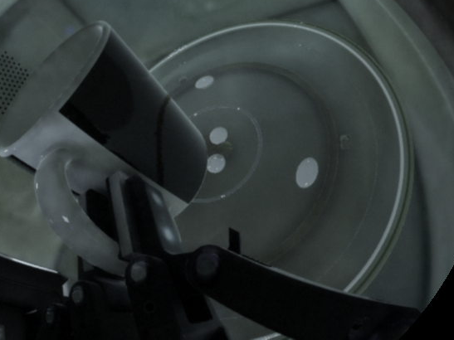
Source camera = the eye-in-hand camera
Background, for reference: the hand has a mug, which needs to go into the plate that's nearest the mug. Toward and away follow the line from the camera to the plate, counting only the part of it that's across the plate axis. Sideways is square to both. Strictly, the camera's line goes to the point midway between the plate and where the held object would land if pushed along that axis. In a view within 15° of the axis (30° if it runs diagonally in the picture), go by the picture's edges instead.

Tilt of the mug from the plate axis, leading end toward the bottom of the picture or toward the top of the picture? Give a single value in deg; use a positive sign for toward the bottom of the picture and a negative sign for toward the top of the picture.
0.9
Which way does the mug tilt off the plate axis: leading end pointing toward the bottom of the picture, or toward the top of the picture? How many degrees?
down, 0.9 deg
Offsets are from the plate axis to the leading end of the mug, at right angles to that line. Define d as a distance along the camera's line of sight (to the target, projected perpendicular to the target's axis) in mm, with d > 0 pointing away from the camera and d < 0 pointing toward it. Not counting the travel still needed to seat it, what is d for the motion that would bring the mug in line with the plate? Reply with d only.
-8.9
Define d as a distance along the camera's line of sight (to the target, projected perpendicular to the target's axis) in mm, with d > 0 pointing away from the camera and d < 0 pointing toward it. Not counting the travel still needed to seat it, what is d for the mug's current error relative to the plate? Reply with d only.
8.9
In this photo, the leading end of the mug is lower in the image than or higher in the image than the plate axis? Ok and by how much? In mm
lower, 35.2 mm
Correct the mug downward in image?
No
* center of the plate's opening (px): (201, 143)
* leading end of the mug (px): (154, 170)
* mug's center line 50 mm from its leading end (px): (104, 132)
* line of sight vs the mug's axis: 43.7 deg
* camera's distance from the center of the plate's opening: 16.4 cm
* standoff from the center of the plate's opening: 8.4 mm
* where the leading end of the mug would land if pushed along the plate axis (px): (161, 175)
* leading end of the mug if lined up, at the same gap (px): (196, 137)
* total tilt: 1.4 deg
